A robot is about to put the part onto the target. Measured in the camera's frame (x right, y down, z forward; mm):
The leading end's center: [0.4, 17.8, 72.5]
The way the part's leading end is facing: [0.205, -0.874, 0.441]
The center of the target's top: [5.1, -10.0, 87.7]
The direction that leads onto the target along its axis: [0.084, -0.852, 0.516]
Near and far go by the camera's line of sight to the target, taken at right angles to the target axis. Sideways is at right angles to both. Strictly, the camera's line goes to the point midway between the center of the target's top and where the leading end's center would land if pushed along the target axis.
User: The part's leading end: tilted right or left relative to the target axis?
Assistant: right

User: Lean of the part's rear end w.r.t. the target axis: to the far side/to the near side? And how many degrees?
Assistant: 4° to the far side

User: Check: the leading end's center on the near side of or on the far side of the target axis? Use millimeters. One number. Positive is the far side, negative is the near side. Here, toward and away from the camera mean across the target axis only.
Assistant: +1.5

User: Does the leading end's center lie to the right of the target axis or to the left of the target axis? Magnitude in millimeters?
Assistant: 2.0 mm left
